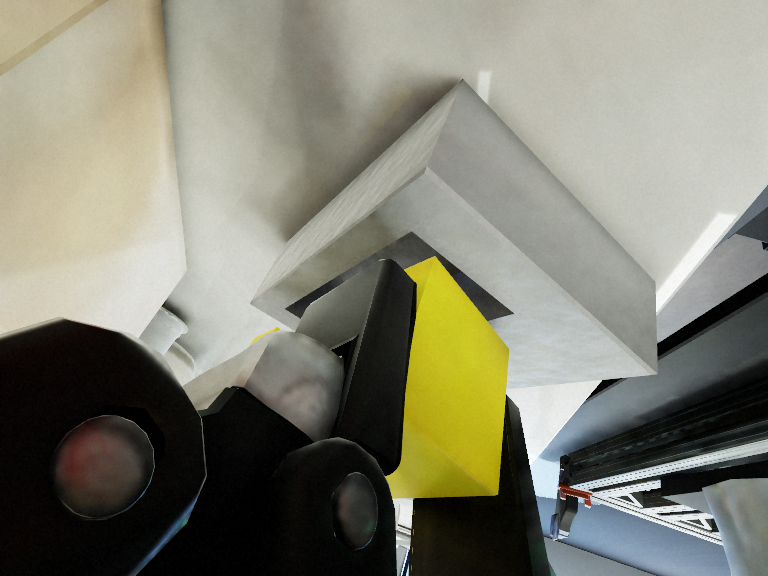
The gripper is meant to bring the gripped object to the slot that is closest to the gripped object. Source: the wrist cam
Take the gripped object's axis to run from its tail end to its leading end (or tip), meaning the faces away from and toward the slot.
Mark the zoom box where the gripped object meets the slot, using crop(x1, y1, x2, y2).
crop(190, 50, 600, 460)
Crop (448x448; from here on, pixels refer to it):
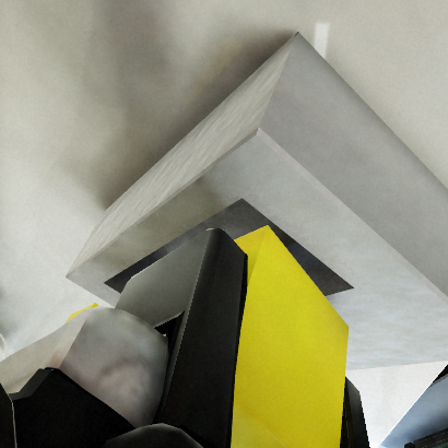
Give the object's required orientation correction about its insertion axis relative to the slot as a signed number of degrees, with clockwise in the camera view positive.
-9°
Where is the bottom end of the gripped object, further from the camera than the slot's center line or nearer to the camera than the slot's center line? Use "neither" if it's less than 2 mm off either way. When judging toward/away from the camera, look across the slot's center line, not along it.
neither
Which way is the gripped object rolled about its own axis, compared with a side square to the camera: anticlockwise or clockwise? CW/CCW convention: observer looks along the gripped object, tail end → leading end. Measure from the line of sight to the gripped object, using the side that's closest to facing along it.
Clockwise
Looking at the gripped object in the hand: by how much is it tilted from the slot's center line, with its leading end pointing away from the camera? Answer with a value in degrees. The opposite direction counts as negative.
14
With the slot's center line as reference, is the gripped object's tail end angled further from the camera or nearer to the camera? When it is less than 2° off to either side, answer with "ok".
Nearer
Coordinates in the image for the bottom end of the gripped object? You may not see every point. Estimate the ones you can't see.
(194, 317)
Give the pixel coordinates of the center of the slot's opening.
(206, 284)
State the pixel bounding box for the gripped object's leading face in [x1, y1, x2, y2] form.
[72, 222, 349, 376]
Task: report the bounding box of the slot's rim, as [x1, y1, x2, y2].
[102, 197, 354, 334]
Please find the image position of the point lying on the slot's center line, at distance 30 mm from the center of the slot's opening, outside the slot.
(157, 408)
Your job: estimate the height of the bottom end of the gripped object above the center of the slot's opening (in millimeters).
8.6
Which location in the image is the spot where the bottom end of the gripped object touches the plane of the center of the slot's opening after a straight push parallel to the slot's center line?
(206, 285)
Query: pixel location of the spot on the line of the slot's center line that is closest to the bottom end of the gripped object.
(193, 316)
